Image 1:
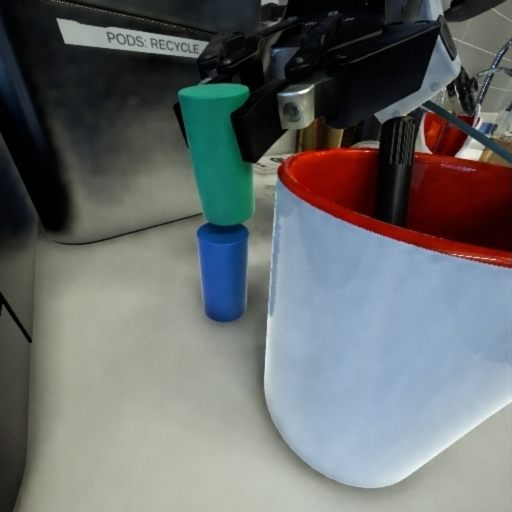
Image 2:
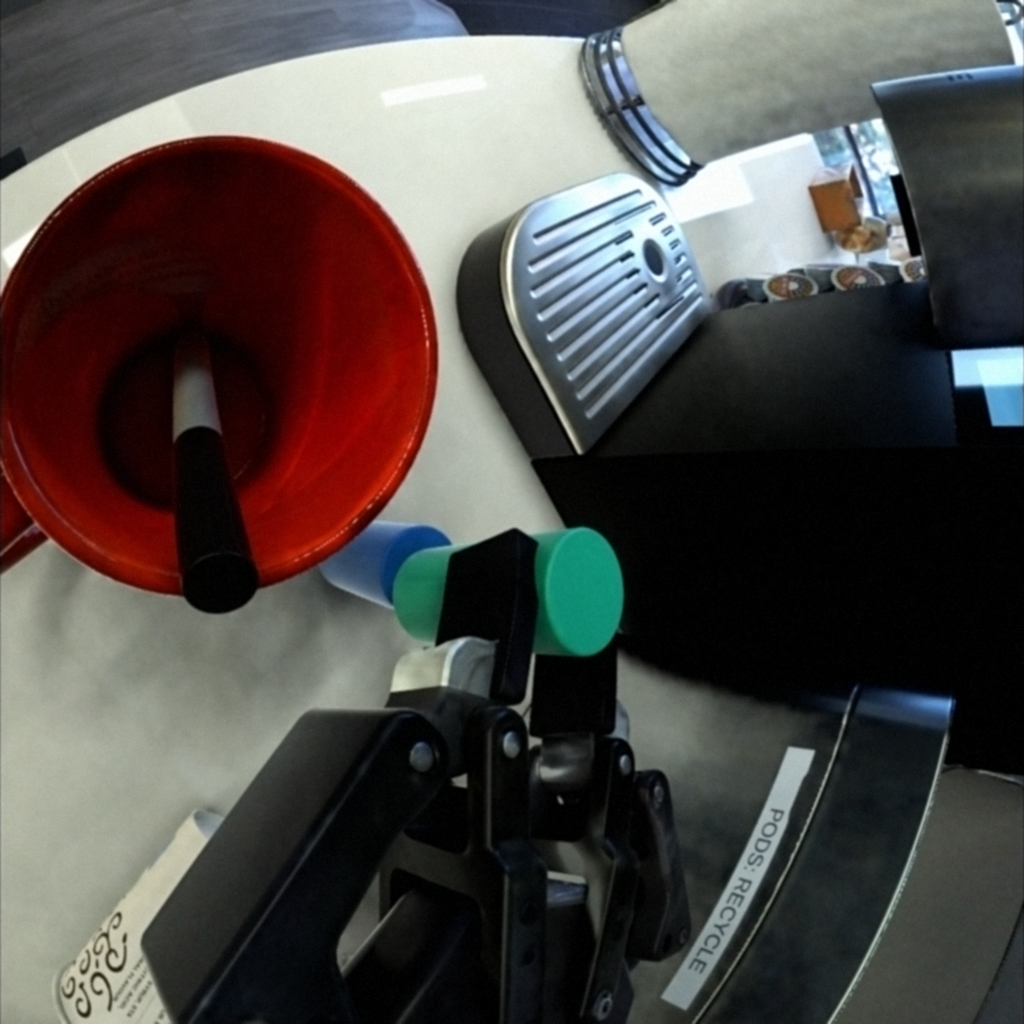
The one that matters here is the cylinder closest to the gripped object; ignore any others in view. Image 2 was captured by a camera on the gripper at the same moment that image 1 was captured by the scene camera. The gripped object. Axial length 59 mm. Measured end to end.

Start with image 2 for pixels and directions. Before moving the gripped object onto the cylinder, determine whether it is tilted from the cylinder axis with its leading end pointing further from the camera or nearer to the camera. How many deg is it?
1° nearer

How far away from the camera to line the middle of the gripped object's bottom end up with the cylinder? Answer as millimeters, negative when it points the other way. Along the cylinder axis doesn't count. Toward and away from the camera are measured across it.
0

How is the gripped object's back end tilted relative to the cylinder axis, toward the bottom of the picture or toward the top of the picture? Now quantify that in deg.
10° up

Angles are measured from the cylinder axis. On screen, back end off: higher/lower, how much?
Higher, 10°

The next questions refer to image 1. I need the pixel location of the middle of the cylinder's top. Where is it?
(223, 231)

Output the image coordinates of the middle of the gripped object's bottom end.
(228, 211)

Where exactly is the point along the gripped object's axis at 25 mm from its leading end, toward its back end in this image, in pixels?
(223, 168)

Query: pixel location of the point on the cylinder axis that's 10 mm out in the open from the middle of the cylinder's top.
(222, 214)

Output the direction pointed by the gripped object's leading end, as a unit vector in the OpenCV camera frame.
[0.03, 0.74, 0.67]

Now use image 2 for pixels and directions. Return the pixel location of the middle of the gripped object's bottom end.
(432, 596)

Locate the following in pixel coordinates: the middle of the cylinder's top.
(422, 571)

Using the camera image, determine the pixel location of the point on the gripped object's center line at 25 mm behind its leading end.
(487, 595)

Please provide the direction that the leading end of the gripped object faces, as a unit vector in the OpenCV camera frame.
[-0.71, 0.13, 0.69]

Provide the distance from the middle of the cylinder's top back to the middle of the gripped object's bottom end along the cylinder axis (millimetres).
10

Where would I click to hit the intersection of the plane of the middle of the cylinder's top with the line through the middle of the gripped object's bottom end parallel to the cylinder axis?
(416, 591)

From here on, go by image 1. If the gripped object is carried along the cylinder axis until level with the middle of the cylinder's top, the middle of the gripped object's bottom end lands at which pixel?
(228, 226)

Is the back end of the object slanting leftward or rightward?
It slants leftward.
